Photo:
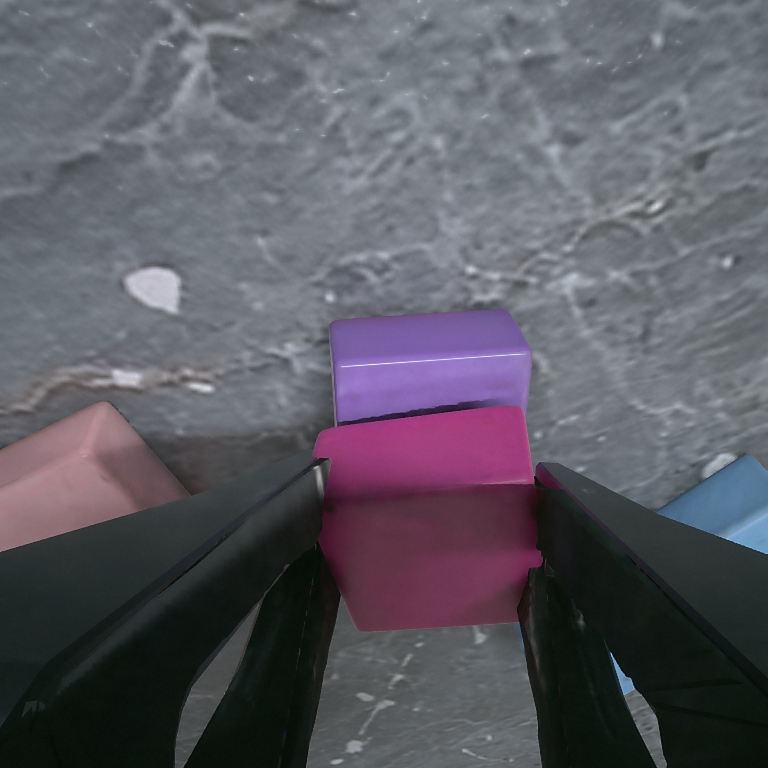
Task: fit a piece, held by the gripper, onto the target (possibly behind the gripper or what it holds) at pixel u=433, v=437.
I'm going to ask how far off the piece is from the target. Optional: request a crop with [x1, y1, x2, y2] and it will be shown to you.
[210, 300, 580, 670]
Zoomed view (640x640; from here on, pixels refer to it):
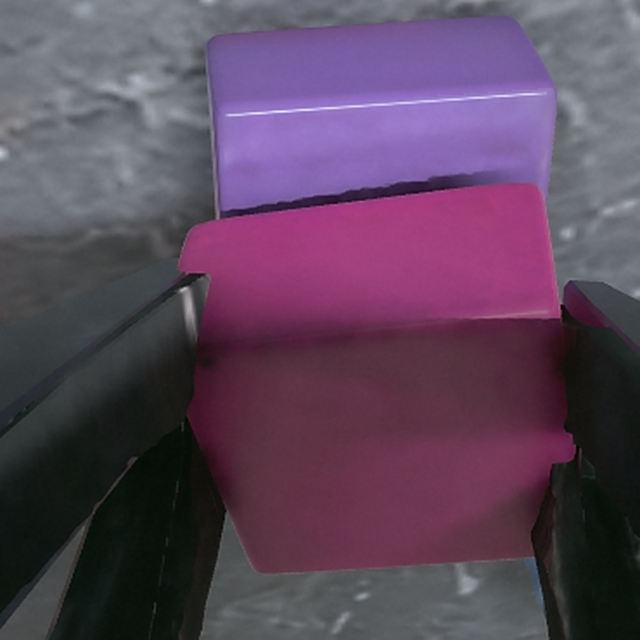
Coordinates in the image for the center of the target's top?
[386, 238]
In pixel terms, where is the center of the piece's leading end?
[390, 324]
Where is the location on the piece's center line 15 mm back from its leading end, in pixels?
[387, 458]
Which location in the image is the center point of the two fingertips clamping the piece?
[384, 345]
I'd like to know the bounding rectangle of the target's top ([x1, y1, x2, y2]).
[211, 84, 564, 374]
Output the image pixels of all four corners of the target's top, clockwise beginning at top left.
[211, 110], [564, 84], [534, 346], [228, 374]
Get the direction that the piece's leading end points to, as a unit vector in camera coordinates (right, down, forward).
[0.08, -0.60, 0.80]
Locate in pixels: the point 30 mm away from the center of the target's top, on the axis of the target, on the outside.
[463, 490]
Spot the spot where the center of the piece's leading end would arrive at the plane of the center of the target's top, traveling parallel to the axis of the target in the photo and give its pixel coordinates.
[381, 291]
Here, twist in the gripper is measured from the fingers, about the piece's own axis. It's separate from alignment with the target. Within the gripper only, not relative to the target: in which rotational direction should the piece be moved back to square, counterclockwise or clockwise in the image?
Clockwise
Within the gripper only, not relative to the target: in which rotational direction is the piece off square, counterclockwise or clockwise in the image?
Counterclockwise
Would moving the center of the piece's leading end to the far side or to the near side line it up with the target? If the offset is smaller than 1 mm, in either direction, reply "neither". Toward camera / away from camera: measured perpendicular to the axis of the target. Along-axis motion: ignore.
near side
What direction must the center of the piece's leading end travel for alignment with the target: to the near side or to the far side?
near side
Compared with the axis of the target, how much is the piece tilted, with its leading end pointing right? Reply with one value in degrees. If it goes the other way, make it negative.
12
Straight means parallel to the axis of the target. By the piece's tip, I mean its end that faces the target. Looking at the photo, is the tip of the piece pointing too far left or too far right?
It's pointing too far right.
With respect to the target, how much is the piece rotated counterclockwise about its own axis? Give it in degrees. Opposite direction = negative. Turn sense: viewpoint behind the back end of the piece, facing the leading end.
12
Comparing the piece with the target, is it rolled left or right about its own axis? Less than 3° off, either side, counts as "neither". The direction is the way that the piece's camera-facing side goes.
left
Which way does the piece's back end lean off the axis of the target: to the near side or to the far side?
far side
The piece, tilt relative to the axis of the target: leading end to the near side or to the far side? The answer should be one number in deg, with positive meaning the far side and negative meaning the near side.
-3
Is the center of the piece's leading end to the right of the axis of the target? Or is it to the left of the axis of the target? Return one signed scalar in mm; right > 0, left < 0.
-1.9
